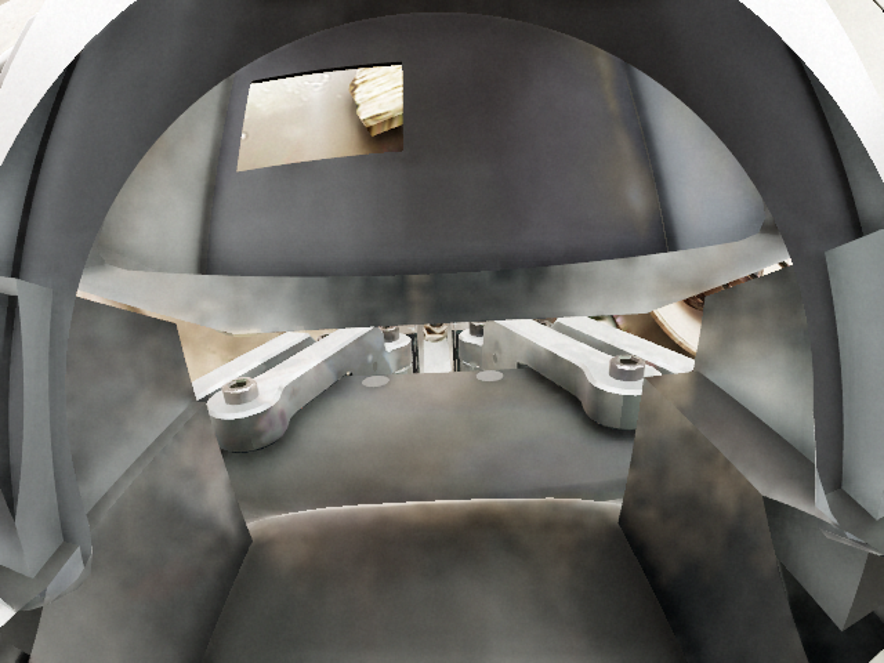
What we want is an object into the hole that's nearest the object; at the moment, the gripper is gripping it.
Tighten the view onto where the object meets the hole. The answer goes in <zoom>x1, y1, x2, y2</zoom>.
<zoom>370, 260, 510, 400</zoom>
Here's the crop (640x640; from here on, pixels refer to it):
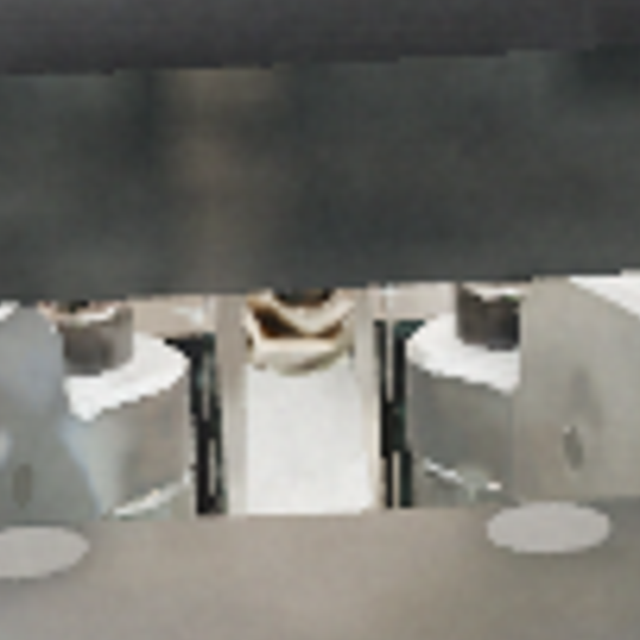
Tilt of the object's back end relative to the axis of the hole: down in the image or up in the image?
Down
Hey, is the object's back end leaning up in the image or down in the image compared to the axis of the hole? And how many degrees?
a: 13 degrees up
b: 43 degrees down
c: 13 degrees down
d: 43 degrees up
c
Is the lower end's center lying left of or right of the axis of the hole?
Left
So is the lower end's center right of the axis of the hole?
No
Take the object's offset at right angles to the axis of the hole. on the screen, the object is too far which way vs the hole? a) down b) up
b
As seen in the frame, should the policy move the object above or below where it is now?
Below
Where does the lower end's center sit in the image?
(293, 294)
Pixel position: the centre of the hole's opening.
(286, 391)
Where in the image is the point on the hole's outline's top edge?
(287, 300)
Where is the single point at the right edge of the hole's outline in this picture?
(382, 399)
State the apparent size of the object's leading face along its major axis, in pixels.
171
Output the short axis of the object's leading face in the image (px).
165
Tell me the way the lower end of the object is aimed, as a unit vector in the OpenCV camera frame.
[-0.09, 0.13, 0.99]
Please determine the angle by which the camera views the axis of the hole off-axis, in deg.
23
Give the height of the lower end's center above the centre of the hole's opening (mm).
21
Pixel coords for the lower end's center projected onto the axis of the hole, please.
(343, 316)
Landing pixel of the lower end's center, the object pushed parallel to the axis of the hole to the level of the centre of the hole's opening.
(241, 372)
